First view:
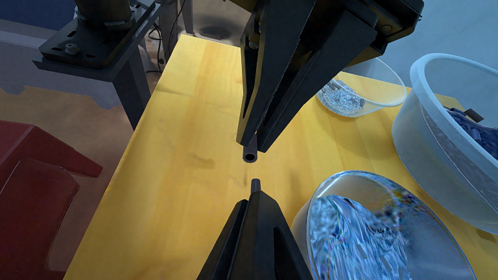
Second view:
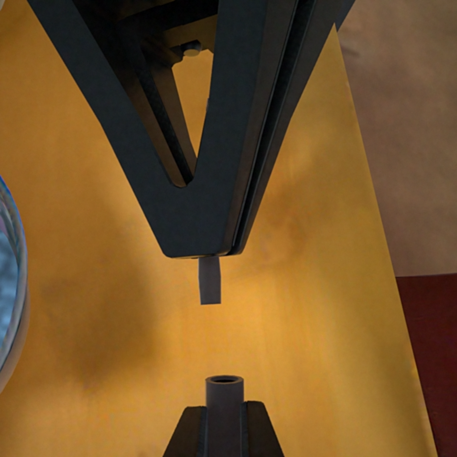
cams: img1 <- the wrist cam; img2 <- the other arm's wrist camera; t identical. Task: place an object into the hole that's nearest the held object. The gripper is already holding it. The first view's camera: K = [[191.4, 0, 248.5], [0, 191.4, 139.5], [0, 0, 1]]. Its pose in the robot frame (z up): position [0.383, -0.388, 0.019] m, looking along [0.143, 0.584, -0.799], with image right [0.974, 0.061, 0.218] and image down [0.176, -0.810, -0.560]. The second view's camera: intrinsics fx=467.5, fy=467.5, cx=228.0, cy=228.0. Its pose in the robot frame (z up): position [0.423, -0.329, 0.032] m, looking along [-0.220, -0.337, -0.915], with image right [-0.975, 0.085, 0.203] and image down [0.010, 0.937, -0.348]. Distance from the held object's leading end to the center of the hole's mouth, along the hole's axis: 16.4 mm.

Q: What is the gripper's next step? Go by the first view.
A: Swing the object's rear end 4.9 deg nearer to the camera, pivoting on its leading end. Shift the object 3.4 mm to the left. Then push it straight in.

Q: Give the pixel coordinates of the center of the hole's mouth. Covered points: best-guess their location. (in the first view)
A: (250, 157)

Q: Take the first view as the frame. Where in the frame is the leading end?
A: (255, 180)

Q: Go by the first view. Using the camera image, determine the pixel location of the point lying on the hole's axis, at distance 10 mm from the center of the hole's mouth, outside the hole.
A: (249, 171)

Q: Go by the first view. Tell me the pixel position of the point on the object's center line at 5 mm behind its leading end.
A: (255, 189)

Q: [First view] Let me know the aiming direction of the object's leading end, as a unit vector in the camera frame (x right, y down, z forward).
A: [0.01, -0.70, 0.72]

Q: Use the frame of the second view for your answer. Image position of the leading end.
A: (210, 304)

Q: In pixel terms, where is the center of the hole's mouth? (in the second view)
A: (224, 379)

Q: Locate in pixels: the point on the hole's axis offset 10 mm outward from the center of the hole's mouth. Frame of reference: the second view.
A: (224, 333)

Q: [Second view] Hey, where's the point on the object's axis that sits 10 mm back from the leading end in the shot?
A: (208, 259)

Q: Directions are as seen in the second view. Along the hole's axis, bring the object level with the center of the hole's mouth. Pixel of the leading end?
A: (210, 381)

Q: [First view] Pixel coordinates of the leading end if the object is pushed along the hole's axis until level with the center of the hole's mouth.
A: (256, 157)

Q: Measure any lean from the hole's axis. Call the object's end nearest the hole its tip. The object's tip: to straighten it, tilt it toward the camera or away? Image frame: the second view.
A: Away, by 3.9°.

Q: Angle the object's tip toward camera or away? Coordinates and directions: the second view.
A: away
